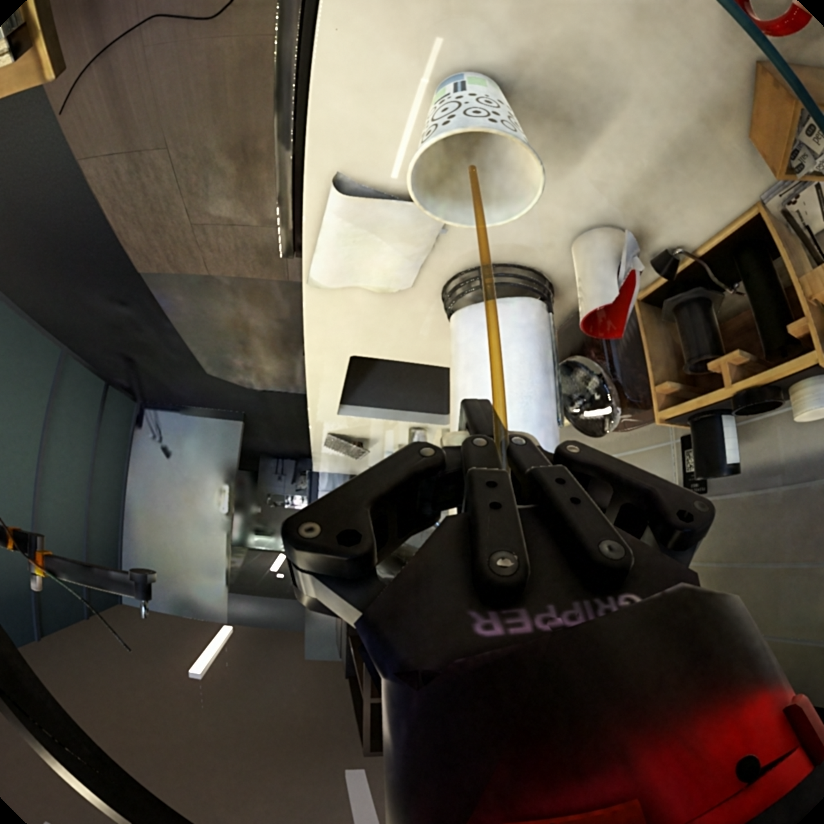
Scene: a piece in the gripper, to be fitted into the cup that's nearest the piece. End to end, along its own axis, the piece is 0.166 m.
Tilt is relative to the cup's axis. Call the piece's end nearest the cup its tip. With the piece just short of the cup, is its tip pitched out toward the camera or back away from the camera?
Back away from the camera
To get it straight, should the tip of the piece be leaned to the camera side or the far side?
Lean it 4° to the camera side.
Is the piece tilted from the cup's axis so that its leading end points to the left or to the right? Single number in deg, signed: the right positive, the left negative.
-2
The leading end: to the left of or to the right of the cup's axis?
Left
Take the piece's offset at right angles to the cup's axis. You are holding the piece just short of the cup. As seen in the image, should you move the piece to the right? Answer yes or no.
Yes
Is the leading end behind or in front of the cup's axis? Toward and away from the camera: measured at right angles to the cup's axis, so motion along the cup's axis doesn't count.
In front
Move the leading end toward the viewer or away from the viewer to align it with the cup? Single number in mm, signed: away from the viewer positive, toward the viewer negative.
33.8
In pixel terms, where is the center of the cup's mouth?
(477, 184)
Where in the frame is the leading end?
(472, 167)
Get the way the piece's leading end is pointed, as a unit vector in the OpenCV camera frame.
[0.01, -0.94, 0.34]
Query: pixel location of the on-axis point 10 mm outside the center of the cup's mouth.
(477, 194)
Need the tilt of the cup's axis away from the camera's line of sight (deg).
41°
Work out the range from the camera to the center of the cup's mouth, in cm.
26.1 cm
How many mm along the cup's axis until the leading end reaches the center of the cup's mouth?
24.3 mm
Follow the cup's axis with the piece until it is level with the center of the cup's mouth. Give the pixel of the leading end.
(469, 142)
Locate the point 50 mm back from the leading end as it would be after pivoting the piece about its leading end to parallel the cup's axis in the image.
(477, 234)
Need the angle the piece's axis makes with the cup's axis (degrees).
5°
